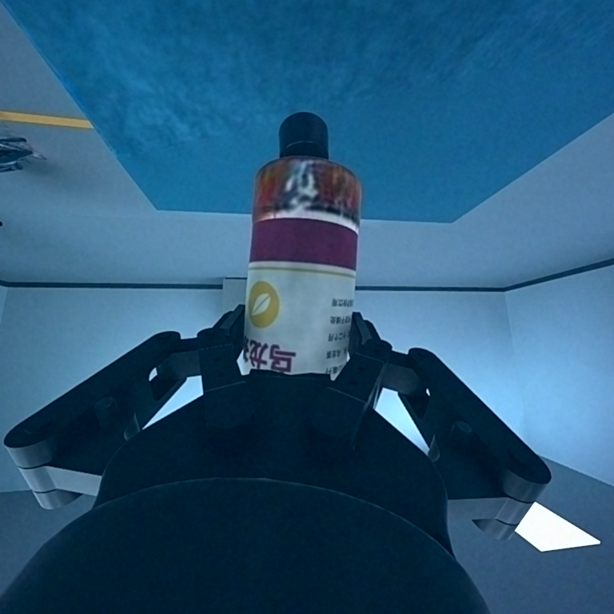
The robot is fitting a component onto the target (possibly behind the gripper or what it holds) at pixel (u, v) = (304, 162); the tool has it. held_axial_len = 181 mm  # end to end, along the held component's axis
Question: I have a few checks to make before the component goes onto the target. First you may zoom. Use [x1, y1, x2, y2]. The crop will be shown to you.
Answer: [160, 60, 420, 320]
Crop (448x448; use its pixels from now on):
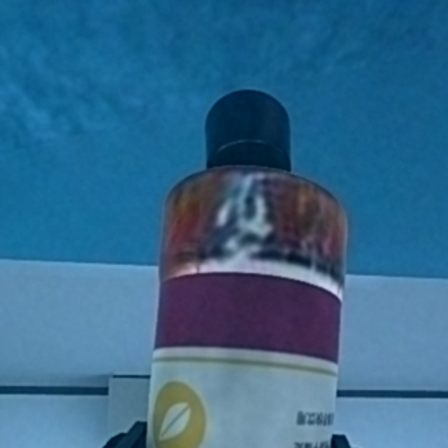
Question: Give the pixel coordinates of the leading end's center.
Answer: (256, 210)
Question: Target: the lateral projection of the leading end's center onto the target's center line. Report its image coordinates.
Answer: (249, 211)
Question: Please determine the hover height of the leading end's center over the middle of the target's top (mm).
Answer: 14
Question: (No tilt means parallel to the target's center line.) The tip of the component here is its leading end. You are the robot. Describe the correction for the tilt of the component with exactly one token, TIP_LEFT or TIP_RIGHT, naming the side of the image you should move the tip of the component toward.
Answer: TIP_LEFT
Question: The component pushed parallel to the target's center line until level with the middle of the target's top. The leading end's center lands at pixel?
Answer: (255, 175)
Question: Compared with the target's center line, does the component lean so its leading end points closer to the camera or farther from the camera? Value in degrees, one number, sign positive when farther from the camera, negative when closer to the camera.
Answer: -13.4
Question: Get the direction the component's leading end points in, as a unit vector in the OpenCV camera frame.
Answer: [0.08, -0.99, -0.06]
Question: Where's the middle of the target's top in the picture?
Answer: (248, 176)
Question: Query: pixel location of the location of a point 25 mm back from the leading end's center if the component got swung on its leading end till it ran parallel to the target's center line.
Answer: (257, 276)
